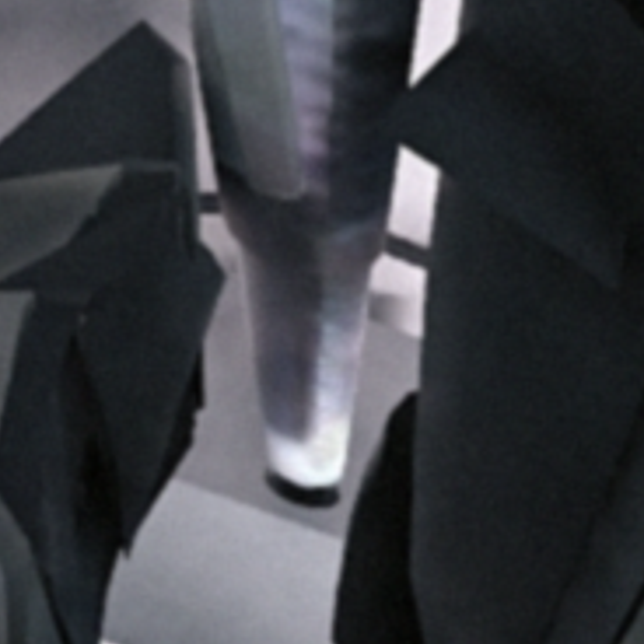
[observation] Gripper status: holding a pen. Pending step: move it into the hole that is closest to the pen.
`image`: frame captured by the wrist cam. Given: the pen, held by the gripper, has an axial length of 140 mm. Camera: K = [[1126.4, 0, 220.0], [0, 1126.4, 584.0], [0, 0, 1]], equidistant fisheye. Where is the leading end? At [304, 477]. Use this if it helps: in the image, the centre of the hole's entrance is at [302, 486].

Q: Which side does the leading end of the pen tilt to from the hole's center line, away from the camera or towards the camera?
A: away

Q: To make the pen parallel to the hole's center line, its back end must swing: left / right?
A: right

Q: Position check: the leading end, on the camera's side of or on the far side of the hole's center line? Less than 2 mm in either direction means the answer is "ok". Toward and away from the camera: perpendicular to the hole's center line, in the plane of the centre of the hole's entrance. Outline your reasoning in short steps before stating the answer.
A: Leading end at [304, 477], hole at [302, 486]
Gap along the axis ≈ 2.2 mm
Pushed straight in, it lands at [301, 486]
Its miss has a component of 0.5 px towards the camera
Scale that way ≈ 5.2 px/mm
Offset = 0.5 / 5.2 = 0.1 mm
So: ok

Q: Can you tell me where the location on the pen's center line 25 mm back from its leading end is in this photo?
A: [304, 433]

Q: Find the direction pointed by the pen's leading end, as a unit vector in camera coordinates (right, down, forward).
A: [0.08, 0.12, 0.99]

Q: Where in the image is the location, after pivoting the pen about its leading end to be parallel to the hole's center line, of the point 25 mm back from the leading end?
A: [343, 359]
